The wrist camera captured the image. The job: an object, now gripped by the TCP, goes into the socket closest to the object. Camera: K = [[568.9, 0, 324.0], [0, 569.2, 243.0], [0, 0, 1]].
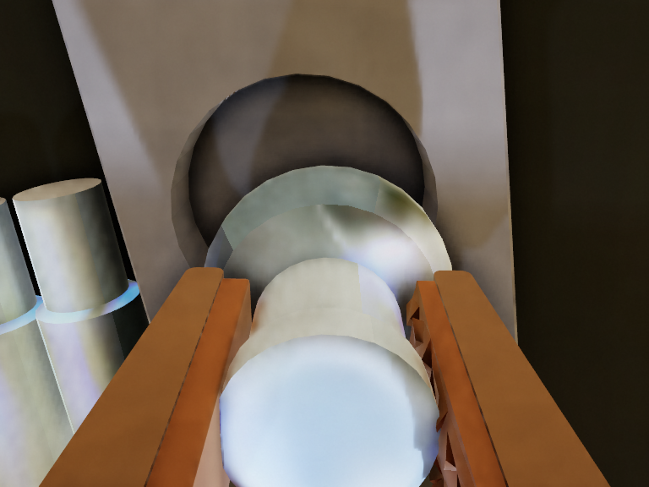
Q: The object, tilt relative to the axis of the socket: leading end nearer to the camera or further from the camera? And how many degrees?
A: 1° further

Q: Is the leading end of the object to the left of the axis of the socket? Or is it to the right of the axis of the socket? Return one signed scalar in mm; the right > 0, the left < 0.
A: +3.5

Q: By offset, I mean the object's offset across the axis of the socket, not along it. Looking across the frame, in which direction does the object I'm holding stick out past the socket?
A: To the right.

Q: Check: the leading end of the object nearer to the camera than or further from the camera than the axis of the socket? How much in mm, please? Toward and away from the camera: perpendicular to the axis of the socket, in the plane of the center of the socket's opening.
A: 10.1 mm further

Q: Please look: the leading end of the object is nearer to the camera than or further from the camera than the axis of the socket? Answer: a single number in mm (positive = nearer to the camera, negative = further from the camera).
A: -10.1

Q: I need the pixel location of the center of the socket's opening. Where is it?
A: (304, 212)

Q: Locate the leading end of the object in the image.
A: (327, 284)

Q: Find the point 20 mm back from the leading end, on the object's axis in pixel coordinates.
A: (327, 357)

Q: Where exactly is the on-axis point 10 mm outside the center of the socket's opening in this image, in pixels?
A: (301, 237)

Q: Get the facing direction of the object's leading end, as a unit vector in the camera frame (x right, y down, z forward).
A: [0.01, -0.32, 0.95]

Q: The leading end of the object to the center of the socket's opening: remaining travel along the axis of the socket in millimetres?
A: 0.9 mm

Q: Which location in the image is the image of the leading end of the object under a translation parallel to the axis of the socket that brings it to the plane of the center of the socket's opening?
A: (327, 281)

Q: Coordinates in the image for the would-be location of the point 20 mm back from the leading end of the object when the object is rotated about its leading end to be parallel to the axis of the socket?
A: (328, 360)

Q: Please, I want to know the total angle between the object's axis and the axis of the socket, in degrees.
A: 1
